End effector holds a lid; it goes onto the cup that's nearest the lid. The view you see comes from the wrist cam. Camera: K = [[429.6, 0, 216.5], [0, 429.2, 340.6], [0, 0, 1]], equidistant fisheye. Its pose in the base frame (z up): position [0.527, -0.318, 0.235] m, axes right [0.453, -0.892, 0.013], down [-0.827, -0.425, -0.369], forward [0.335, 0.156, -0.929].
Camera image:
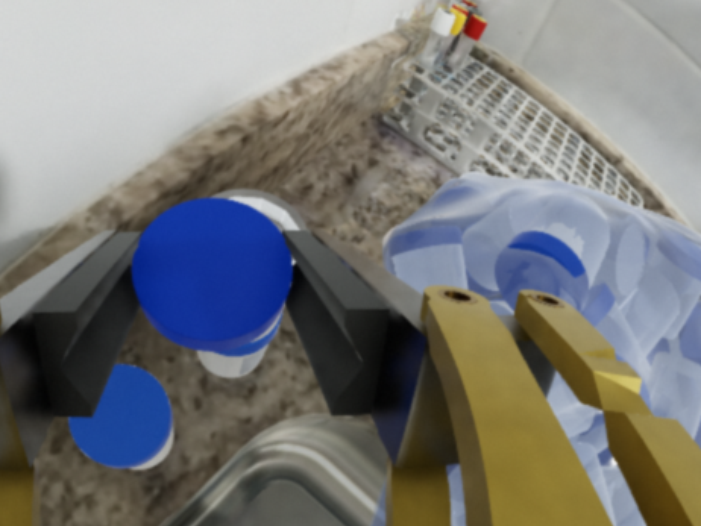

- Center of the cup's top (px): (247, 238)
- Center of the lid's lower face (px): (212, 278)
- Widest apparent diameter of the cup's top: 110 px
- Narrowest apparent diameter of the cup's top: 89 px
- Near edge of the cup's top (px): (244, 286)
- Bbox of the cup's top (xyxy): [191, 197, 301, 286]
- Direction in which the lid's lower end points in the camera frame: [-0.01, 0.29, 0.96]
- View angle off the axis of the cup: 36 deg
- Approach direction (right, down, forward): [-0.01, 0.37, 0.93]
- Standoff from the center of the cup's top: 12.8 mm
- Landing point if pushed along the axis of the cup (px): (212, 297)
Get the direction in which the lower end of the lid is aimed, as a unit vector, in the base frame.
[0.07, 0.04, -1.00]
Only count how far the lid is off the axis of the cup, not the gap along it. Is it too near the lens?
Yes
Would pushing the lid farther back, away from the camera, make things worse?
No
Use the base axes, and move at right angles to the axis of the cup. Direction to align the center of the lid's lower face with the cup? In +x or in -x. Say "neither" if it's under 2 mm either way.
+x
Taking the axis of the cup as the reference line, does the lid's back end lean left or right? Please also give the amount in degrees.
0 deg
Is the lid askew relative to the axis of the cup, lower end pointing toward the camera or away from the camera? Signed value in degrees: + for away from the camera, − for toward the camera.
+5
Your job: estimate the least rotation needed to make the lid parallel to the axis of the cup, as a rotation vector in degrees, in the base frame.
[-2, 4, 0]
